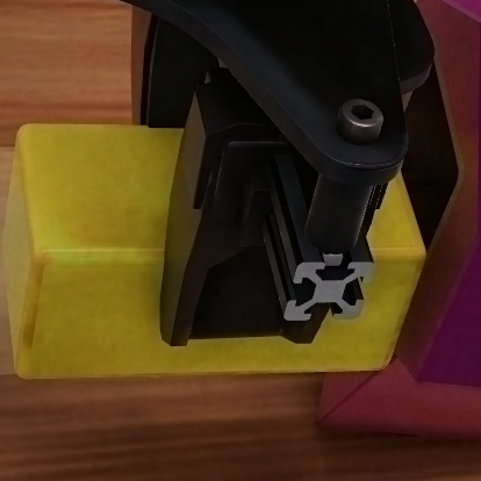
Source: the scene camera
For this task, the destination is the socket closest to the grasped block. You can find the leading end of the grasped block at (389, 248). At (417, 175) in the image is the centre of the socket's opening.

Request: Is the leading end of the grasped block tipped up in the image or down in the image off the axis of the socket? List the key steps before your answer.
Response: Leading end at (389, 248)
50 mm back along its center line: (83, 250)
If it were straight, that would be at (84, 215)
The difference has a component of 34.7 px down in the image
At about 6.46 px/mm, that's 34.7 / 6.46 = 5.4 mm
Its back end leans asin(5.4 / 50) = 6° that way, so its leading end points up in the image
Final answer: Up

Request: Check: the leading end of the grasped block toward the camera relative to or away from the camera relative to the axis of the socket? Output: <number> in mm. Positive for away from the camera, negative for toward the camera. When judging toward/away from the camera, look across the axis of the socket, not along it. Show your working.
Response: Leading end at (389, 248), socket at (417, 175)
Gap along the axis ≈ 3.7 mm
Pushed straight in, it lands at (411, 251)
Its miss has a component of 2.6 px toward the camera
Scale that way ≈ 1.86 px/mm
Offset = 2.6 / 1.86 = 1.4 mm
Final answer: -1.4

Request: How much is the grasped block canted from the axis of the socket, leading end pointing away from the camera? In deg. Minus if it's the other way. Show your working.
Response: If it were straight, the grasped block would be seen about 73° from end-on
It's seen about 72° from end-on
Its back end leans 73 - 72 = 1° toward the camera, so its leading end points away from the camera
Final answer: 1
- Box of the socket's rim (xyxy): [379, 45, 459, 306]
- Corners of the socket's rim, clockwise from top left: (430, 45), (459, 175), (403, 306), (379, 176)
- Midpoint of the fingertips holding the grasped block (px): (217, 249)
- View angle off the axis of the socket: 72°
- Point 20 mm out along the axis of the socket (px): (299, 161)
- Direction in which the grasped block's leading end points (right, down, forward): [0.96, 0.01, 0.28]
